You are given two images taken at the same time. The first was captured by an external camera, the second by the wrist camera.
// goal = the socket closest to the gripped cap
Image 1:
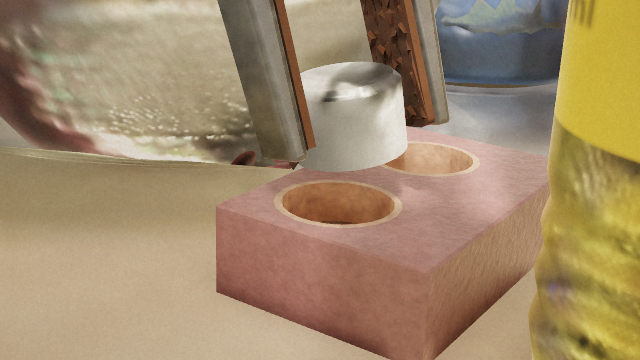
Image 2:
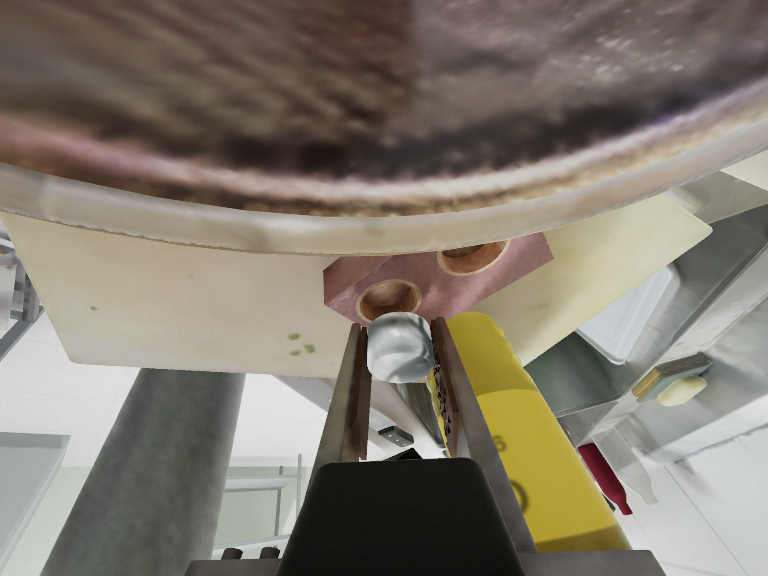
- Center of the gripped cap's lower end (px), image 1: (350, 149)
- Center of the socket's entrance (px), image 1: (338, 202)
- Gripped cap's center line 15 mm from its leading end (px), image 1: (343, 94)
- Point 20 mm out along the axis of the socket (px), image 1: (341, 131)
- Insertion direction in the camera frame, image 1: [-0.04, 0.94, 0.34]
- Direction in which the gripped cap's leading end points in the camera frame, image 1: [0.12, 0.92, 0.38]
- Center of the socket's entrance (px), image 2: (389, 303)
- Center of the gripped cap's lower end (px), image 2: (398, 331)
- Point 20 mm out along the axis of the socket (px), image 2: (397, 335)
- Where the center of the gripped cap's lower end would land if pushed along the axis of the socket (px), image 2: (392, 307)
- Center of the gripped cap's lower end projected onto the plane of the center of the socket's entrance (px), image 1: (347, 205)

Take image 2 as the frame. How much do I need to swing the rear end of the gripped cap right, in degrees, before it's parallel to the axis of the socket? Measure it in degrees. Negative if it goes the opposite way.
9.2

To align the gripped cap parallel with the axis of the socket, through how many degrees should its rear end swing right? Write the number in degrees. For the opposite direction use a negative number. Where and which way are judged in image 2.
9.2

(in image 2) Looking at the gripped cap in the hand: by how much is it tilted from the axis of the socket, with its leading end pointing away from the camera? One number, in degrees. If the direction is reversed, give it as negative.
2.2

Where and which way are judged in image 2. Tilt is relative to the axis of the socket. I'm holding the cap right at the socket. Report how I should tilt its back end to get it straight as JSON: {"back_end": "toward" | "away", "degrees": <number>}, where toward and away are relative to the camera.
{"back_end": "away", "degrees": 2.2}

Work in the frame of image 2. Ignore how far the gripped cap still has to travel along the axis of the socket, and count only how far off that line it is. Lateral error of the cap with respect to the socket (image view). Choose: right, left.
Right

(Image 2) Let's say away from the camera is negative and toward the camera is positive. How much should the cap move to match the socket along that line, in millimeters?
+3.2 mm
